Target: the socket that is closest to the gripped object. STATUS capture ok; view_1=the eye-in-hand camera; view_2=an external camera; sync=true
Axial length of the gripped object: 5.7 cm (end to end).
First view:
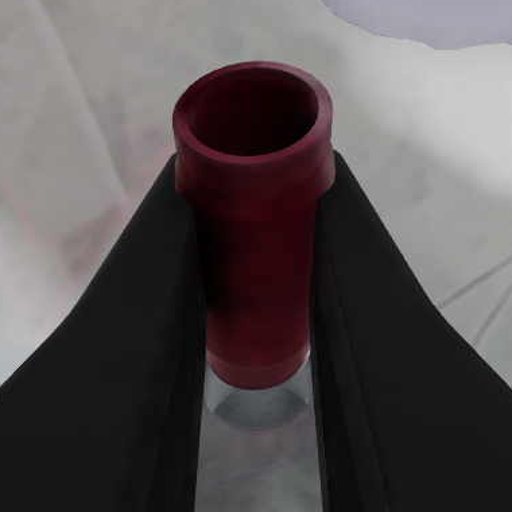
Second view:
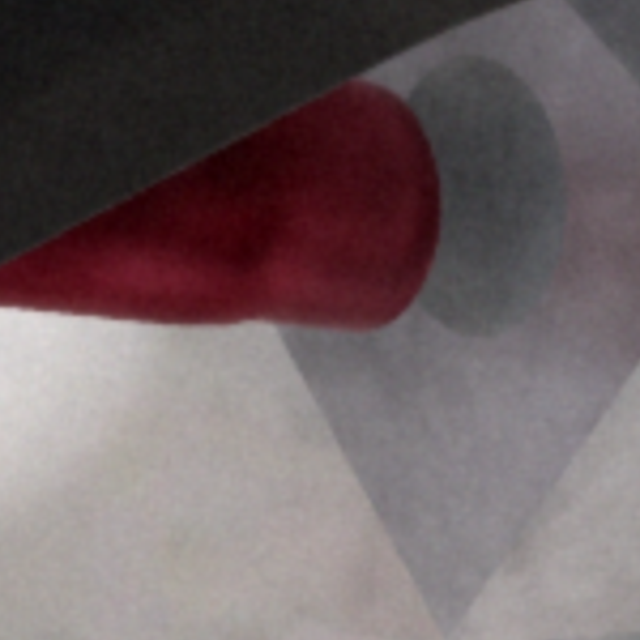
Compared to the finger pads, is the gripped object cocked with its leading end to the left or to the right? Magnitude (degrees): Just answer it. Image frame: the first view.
right, 0.1 degrees
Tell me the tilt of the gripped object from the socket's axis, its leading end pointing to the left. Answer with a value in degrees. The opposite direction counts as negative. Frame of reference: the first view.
-0.7
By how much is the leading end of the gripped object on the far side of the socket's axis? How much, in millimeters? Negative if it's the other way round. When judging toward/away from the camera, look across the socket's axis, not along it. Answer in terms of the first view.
2.1
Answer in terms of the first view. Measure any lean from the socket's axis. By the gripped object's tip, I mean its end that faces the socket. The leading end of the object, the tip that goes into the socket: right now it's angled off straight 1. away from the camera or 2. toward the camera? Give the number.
1
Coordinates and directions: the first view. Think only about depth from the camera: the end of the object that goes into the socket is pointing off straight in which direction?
Away from the camera
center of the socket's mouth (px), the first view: [260, 380]
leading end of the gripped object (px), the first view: [259, 348]
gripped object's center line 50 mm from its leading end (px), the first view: [254, 153]
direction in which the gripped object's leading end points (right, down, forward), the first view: [-0.04, 0.59, 0.81]
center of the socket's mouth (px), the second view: [469, 193]
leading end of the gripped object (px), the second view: [359, 203]
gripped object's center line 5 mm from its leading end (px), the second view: [284, 189]
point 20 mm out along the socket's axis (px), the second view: [143, 144]
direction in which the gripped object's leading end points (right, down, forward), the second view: [0.65, 0.16, 0.74]
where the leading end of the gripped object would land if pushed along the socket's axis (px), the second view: [448, 215]
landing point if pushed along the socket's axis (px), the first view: [259, 367]
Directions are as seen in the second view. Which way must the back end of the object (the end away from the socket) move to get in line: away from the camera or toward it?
Away from the camera
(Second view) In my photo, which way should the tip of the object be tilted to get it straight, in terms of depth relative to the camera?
Toward the camera
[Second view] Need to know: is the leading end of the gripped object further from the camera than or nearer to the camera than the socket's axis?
further
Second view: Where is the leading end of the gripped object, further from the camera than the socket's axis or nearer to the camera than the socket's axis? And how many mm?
further, 1.5 mm
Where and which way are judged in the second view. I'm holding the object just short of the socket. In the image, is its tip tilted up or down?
Down
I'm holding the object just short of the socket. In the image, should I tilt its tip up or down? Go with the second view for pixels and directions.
Up
